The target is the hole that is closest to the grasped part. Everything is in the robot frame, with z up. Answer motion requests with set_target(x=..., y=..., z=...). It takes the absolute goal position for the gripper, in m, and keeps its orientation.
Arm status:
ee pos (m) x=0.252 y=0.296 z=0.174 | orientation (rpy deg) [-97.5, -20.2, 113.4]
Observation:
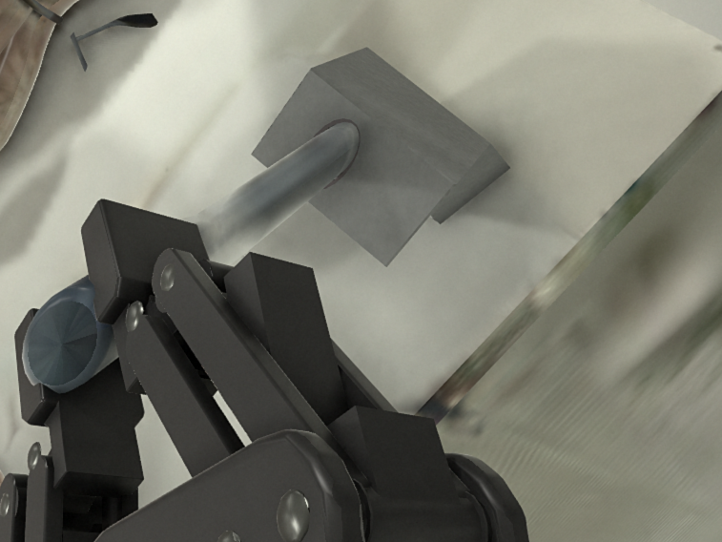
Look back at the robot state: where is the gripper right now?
x=0.252 y=0.296 z=0.174
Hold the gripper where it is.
set_target(x=0.252, y=0.296, z=0.174)
